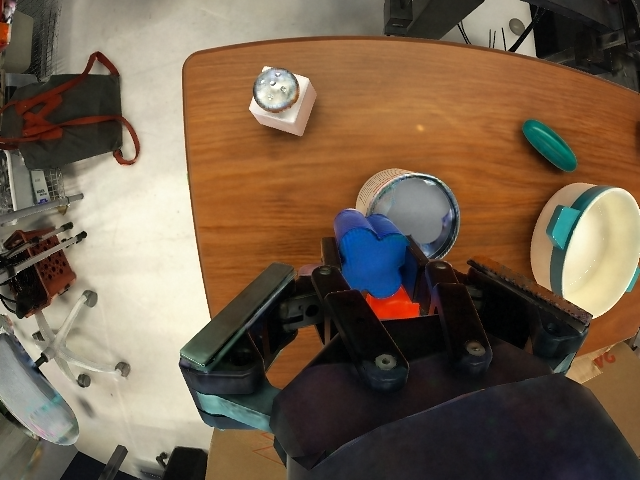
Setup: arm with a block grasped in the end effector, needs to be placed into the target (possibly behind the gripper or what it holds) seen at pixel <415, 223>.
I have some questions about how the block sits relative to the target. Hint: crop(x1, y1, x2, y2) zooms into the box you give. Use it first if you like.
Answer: crop(140, 50, 490, 400)
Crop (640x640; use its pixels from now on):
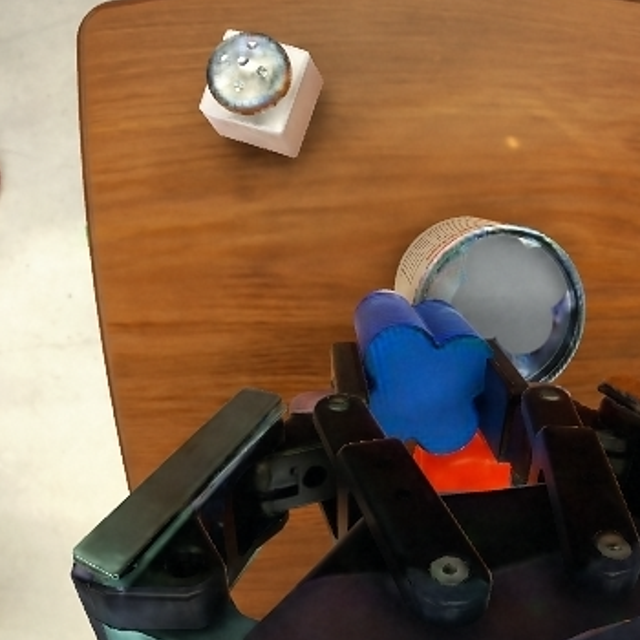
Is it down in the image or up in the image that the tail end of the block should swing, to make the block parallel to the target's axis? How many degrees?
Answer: 3° up
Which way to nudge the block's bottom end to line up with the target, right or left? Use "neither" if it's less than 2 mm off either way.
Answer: Right
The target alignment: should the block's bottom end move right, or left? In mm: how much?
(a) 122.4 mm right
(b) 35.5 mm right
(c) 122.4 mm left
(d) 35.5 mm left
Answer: b
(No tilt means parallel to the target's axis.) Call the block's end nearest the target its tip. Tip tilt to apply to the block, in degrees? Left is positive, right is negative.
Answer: -2°
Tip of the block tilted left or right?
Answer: Left
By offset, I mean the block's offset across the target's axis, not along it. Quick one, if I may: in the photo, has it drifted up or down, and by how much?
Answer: Down, 9.8 mm
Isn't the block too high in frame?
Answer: No
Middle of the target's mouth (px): [502, 317]
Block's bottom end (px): [402, 346]
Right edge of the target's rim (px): [577, 318]
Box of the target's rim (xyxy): [421, 235, 577, 395]
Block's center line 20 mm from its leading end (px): [412, 367]
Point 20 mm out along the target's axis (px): [521, 331]
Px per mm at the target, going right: 2.7
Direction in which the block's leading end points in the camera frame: [-0.04, -0.32, 0.95]
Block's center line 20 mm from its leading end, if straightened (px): [410, 364]
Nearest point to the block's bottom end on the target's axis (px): [505, 318]
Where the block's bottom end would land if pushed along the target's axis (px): [401, 344]
